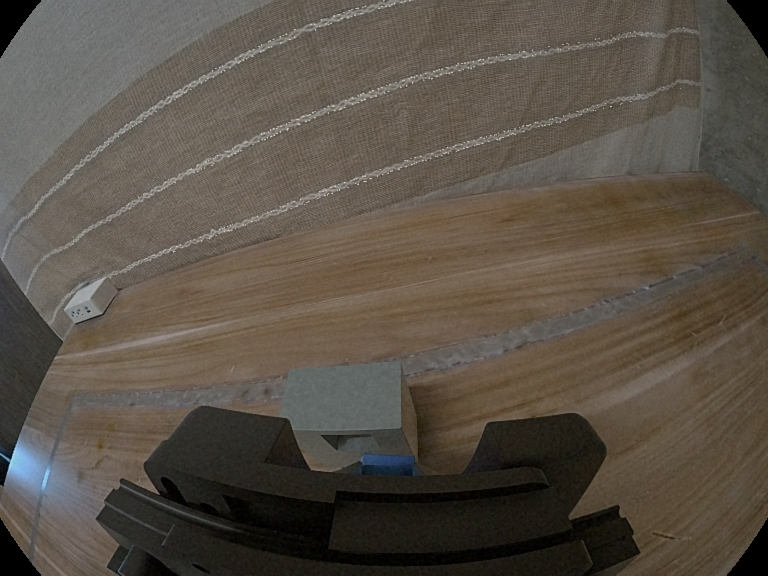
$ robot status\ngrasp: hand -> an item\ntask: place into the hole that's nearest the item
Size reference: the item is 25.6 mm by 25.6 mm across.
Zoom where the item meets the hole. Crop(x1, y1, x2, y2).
crop(270, 340, 460, 530)
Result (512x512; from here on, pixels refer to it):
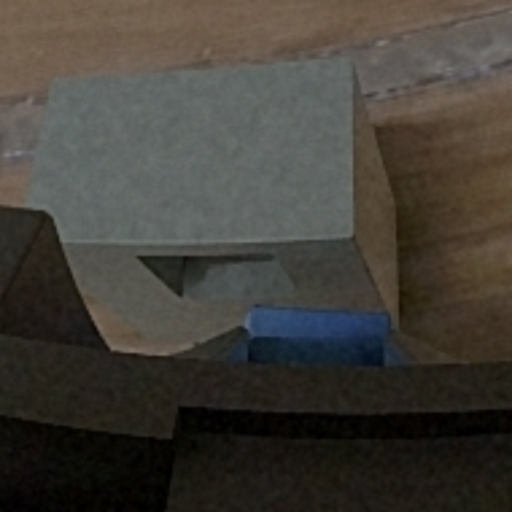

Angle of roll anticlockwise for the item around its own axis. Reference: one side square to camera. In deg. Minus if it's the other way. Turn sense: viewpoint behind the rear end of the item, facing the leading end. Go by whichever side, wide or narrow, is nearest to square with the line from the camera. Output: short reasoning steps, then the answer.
Across its leading end, its midline runs from (245, 319) to (376, 327)
Square to the camera, that would run from (244, 322) to (377, 325)
So it's rolled about 8° clockwise
So: -8

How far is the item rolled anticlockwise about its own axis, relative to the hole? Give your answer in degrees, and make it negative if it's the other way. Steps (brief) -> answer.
Across its leading end, its midline runs from (245, 319) to (376, 327)
Matched to the hole, that would run from (247, 325) to (377, 322)
So it's rolled about 20° clockwise
So: -20

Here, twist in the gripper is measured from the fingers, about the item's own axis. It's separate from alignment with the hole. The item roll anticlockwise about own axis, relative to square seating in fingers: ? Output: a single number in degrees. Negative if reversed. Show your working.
Across its leading end, its midline runs from (245, 319) to (376, 327)
Square in the fingers, that would run from (244, 322) to (377, 325)
So it's rolled about 9° clockwise
So: -9

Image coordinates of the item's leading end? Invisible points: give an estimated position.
(311, 324)

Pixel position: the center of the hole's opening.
(221, 278)

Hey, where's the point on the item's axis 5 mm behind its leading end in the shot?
(310, 348)

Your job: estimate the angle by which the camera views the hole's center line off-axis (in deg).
72°

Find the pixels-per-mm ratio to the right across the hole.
5.0

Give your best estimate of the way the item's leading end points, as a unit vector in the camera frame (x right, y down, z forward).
[0.03, -0.70, 0.72]

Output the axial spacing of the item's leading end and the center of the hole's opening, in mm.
9.3 mm

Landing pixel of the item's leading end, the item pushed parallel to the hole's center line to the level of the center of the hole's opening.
(312, 281)

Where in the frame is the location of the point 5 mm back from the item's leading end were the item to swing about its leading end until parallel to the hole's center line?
(310, 348)
